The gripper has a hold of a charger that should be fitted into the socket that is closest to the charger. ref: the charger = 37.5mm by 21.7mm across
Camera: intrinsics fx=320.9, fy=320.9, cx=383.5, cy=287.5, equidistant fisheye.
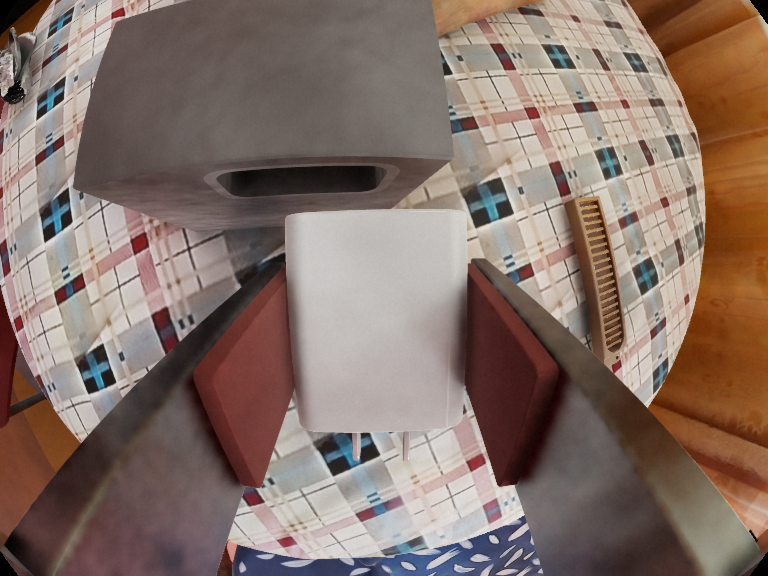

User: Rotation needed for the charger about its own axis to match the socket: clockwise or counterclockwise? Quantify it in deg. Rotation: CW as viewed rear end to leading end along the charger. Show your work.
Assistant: Across its leading end, its midline runs from [292, 219] to [459, 215]
Matched to the socket, that would run from [290, 217] to [453, 217]
So it's rolled about 11° counterclockwise
Answer: clockwise, 11°
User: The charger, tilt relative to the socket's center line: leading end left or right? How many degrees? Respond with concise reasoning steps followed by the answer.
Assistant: Leading end at [375, 215]
50 mm back along its center line: [381, 425]
If it were straight, that would be at [386, 428]
The difference has a component of 4.4 px left
At about 4.08 px/mm, that's 4.4 / 4.08 = 1.1 mm
Its rear end leans asin(1.1 / 50) = 1° that way, so its leading end points right
Answer: right, 1°
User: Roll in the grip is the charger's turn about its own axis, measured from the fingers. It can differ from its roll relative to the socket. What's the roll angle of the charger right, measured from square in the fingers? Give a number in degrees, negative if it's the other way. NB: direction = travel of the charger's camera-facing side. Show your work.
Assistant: Across its leading end, its midline runs from [292, 219] to [459, 215]
Square in the fingers, that would run from [293, 219] to [459, 215]
So it's rolled about 1° right
Answer: 1
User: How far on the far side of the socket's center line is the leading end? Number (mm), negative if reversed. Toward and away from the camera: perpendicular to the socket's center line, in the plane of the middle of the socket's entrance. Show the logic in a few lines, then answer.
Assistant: Leading end at [375, 215], socket at [302, 182]
Gap along the axis ≈ 10.0 mm
Pushed straight in, it lands at [373, 172]
Its miss has a component of 6.5 px to the near side
Scale that way ≈ 1.24 px/mm
Offset = 6.5 / 1.24 = 5.2 mm
Answer: -5.2
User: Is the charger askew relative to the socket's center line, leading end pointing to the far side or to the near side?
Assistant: near side
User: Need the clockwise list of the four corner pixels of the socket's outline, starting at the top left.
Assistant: [209, 174], [392, 166], [373, 192], [235, 198]
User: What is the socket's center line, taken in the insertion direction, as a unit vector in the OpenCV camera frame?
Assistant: [-0.05, -1.00, -0.06]
